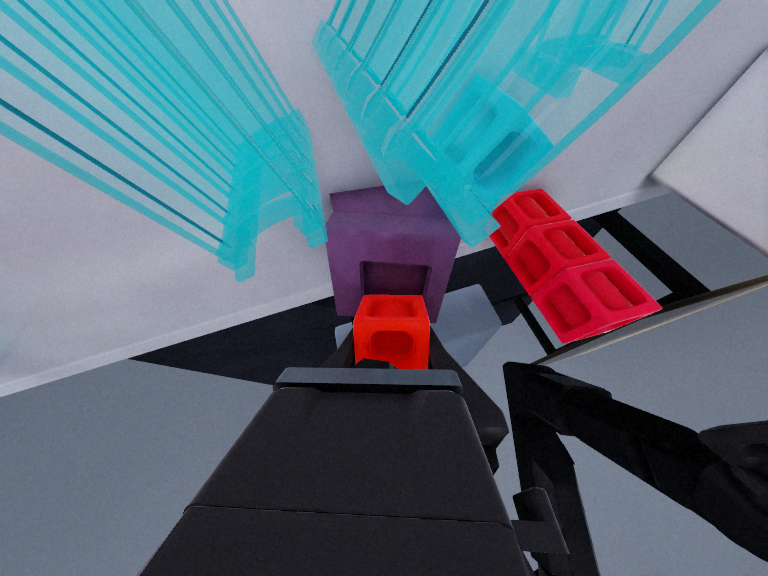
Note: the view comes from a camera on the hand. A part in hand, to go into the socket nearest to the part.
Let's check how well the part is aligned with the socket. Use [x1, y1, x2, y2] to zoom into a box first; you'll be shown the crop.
[310, 240, 490, 420]
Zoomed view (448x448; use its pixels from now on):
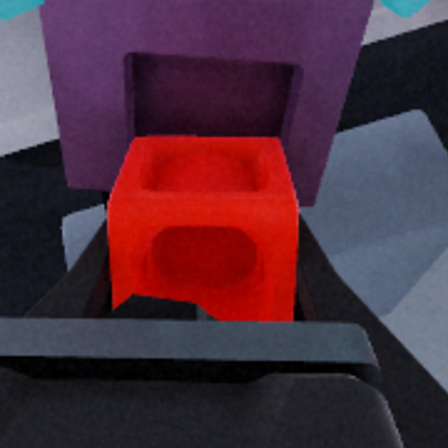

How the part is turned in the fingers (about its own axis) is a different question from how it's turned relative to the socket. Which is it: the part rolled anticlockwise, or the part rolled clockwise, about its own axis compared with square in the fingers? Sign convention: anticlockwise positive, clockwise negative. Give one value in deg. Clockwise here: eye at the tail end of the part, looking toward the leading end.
-1

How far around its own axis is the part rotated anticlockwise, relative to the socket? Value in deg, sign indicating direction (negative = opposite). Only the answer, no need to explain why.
4

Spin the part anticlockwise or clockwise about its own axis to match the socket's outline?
clockwise

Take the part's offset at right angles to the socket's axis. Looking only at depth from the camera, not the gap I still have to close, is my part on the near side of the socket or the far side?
It's on the far side.

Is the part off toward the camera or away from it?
away

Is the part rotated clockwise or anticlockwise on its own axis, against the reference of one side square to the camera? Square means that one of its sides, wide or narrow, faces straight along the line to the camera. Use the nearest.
anticlockwise

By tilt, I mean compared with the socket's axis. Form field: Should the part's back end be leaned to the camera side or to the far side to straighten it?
The back end should be leaned 23° to the far side.

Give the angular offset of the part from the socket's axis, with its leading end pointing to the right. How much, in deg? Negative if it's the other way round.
0

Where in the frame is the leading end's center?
(206, 200)

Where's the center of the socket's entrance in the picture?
(207, 125)

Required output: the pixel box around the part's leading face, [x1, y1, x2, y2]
[132, 134, 279, 262]

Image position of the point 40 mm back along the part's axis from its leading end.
(202, 276)

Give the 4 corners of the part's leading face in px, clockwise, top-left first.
(132, 134), (279, 135), (274, 262), (139, 260)

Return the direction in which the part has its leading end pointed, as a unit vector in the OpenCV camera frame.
[0.06, -0.33, 0.94]

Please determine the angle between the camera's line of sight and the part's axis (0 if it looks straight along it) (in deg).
27°

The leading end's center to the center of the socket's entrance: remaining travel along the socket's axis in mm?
10 mm

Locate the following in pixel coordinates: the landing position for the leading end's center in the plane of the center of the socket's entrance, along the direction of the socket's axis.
(207, 177)

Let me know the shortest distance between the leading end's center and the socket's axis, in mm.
23 mm
